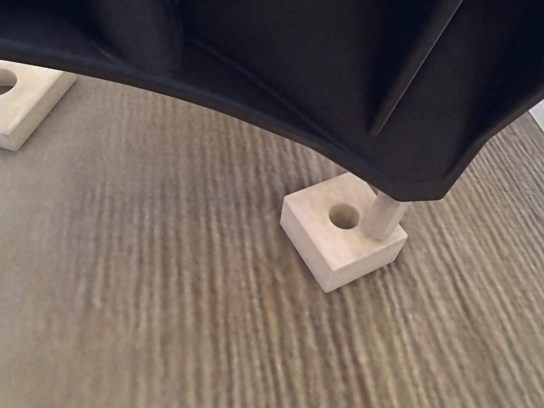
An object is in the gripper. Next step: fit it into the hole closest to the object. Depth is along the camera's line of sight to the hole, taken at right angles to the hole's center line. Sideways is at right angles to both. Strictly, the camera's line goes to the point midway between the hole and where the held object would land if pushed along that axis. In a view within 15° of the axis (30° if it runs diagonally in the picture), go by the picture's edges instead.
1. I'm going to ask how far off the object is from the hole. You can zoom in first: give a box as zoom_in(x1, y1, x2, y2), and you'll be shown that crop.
zoom_in(310, 130, 480, 300)
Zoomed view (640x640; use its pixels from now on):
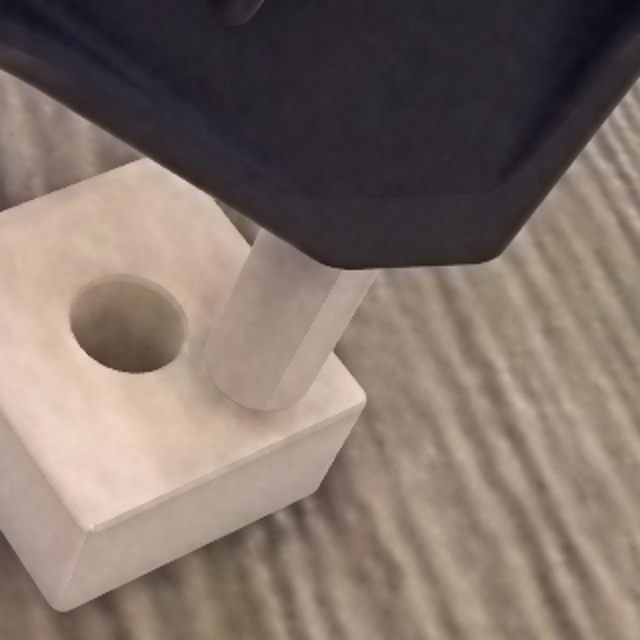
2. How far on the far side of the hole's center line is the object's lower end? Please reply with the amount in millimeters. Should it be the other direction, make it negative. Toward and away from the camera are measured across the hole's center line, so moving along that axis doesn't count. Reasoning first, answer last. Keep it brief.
Bottom at x=256, y=367, hole at x=129, y=320
Gap along the axis ≈ 3.2 mm
Pushed straight in, it lands at x=246, y=389
Its miss has a component of 20.8 px towards the camera
Scale that way ≈ 9.63 px/mm
Offset = 20.8 / 9.63 = 2.2 mm
So: -2.2
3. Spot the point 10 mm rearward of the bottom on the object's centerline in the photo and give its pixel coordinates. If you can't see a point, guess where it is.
x=292, y=298
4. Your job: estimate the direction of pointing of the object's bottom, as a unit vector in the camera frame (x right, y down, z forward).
[-0.09, 0.57, 0.82]
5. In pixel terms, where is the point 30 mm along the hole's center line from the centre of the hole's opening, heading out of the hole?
x=215, y=73
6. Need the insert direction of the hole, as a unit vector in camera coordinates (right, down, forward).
[-0.08, 0.60, 0.80]
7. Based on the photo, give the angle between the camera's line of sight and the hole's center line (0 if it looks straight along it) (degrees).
38°
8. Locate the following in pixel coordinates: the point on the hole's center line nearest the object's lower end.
x=137, y=298
